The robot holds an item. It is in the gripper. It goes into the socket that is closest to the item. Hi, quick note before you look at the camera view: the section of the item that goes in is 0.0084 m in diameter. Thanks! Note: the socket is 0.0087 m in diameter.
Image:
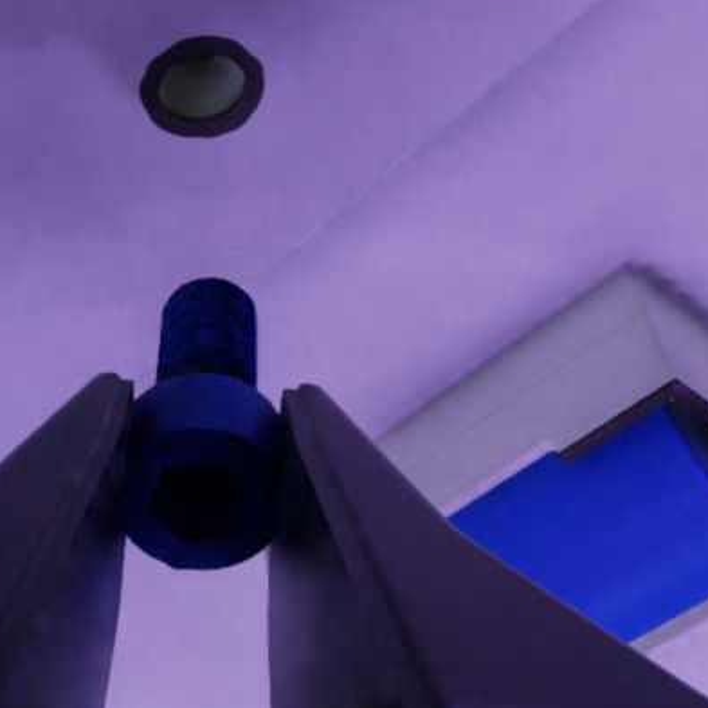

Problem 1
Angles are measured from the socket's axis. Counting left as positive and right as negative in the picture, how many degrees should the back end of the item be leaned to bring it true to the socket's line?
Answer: -6°
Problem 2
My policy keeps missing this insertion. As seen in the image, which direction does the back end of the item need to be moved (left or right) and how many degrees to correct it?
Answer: Right, 6 degrees
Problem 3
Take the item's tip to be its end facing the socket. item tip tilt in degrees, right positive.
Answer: 6
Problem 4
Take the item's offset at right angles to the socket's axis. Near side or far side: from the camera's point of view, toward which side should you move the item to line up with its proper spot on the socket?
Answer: Far side
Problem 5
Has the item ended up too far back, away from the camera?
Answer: No
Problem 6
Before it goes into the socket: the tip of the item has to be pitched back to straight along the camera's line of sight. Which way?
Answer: Toward the lens
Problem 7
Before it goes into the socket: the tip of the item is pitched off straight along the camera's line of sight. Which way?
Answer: Away from the lens
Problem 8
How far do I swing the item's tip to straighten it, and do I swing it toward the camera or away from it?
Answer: 19°, toward the camera
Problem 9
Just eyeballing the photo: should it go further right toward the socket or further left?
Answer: It should go further right.
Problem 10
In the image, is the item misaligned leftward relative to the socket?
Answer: Yes
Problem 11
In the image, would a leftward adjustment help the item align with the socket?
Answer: No
